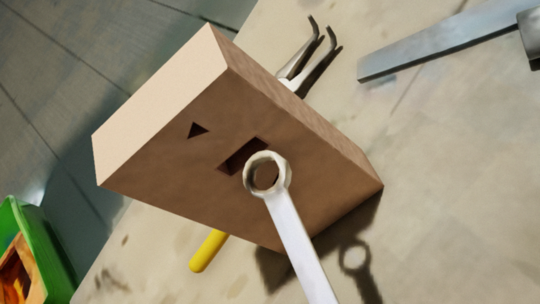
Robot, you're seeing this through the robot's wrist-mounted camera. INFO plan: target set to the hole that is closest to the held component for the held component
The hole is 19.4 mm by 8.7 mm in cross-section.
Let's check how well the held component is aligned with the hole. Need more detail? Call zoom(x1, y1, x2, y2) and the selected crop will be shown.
zoom(140, 34, 410, 304)
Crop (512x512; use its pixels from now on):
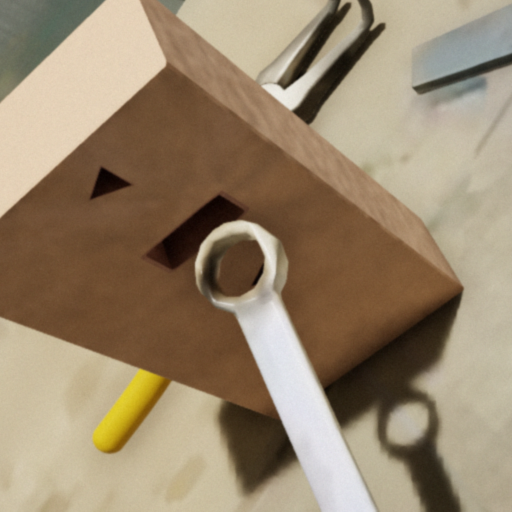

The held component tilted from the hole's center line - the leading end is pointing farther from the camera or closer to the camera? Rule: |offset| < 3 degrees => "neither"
closer

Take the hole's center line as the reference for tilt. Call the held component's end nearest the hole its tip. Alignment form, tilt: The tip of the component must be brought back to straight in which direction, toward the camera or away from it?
The tip must be brought back 16° away from the camera.

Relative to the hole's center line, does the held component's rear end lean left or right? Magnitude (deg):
1 degree right

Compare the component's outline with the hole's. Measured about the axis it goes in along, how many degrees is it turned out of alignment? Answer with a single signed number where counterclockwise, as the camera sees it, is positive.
-7 degrees

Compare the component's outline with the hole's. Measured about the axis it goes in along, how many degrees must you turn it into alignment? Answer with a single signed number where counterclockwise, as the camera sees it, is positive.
+7 degrees

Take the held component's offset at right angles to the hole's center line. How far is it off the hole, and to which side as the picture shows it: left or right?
5.4 mm to the right

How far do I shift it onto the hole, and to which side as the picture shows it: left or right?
5.4 mm to the left

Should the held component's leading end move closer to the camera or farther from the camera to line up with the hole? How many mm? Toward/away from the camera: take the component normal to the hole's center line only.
2.2 mm farther

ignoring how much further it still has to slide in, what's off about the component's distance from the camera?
it's too close

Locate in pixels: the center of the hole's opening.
(195, 233)

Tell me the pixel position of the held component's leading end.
(224, 229)

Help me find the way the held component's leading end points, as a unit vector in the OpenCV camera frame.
[-0.39, -0.84, 0.38]

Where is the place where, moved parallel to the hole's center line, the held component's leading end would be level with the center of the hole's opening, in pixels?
(218, 216)

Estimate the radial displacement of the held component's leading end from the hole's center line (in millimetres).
5.8
